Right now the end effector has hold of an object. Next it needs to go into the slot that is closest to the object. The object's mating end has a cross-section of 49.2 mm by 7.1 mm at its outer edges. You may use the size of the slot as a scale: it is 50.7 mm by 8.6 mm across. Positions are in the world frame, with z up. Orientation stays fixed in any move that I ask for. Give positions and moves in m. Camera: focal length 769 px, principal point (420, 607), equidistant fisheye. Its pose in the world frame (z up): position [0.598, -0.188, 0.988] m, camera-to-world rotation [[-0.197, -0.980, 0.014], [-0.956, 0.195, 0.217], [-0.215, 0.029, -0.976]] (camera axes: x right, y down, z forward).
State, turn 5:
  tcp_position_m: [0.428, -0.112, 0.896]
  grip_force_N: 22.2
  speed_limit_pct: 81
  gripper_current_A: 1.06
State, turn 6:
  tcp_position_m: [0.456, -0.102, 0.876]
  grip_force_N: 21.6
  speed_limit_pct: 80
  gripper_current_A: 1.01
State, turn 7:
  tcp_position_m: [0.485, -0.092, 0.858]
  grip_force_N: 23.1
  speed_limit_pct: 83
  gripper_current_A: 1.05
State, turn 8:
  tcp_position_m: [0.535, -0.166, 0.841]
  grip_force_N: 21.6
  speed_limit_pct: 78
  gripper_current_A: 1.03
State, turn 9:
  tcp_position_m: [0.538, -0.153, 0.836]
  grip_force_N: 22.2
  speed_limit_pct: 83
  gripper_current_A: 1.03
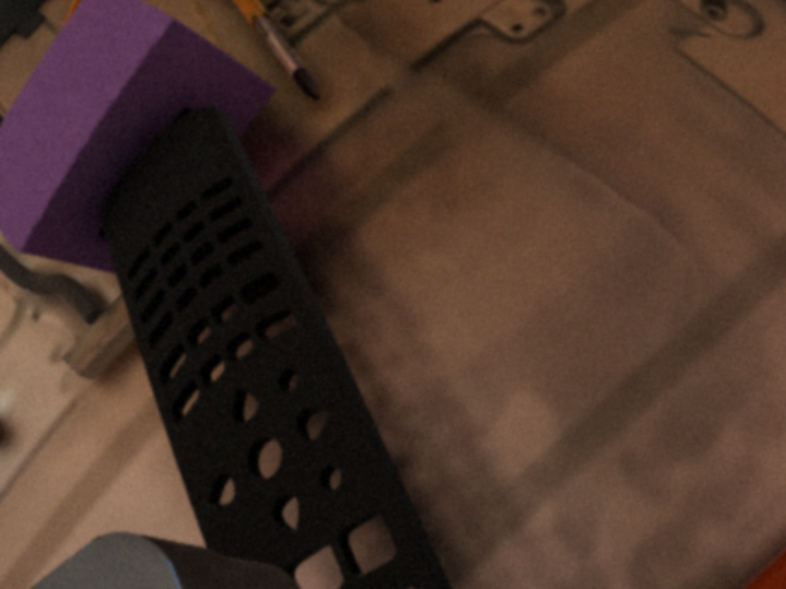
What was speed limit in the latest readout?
83%
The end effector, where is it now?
[0.538, -0.153, 0.836]
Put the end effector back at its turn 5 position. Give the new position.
[0.428, -0.112, 0.896]
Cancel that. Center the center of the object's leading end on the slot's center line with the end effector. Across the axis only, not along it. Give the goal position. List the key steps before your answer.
Now at [0.538, -0.153, 0.836]
Move by [-0.004, 0.006, -0.008]
x: 0.538 - 0.004 = 0.534
y: -0.153 + 0.006 = -0.147
z: 0.836 - 0.008 = 0.828
Answer: [0.534, -0.147, 0.828]
